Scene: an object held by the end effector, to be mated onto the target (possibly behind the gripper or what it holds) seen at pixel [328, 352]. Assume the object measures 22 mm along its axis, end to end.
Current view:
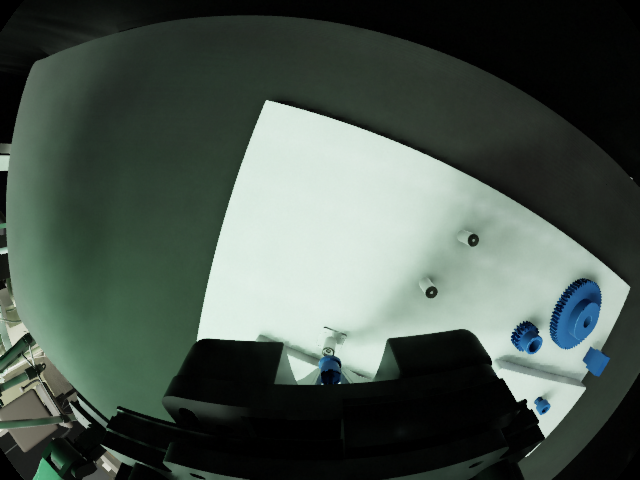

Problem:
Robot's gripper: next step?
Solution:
Swing the object's tail end 8 degrees left, pivoting on its leading end. Shift the object 2.8 mm left and 3.5 mm toward the camera. Then guide it straight on.
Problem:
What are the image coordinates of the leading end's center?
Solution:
(330, 363)
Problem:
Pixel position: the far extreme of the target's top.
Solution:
(327, 357)
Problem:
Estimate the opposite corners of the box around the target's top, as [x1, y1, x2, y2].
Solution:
[321, 347, 334, 357]
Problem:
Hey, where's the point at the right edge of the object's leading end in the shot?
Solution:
(341, 364)
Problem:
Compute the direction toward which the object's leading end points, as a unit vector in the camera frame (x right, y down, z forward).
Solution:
[0.02, -0.18, 0.98]
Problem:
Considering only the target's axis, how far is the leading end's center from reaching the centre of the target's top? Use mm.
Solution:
6.6 mm
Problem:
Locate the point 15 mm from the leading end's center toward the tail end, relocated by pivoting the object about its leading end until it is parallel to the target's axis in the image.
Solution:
(327, 377)
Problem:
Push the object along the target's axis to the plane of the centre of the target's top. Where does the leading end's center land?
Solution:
(331, 357)
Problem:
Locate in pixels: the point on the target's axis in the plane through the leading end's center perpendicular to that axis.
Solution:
(326, 358)
